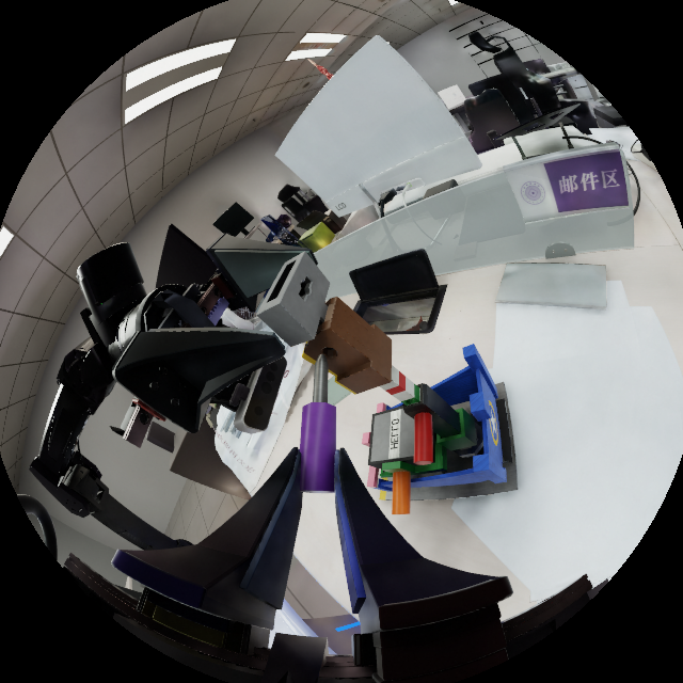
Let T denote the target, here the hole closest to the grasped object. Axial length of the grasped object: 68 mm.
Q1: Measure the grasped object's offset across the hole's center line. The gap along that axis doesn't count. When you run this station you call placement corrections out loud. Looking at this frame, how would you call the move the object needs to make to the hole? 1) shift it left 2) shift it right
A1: 2

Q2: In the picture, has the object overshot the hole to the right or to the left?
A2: It has overshot to the left.

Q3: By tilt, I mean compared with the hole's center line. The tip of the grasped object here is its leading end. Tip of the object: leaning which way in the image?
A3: Left

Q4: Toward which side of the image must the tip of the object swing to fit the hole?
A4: Right

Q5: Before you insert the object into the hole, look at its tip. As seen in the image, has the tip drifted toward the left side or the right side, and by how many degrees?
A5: The left side, 8.3 degrees
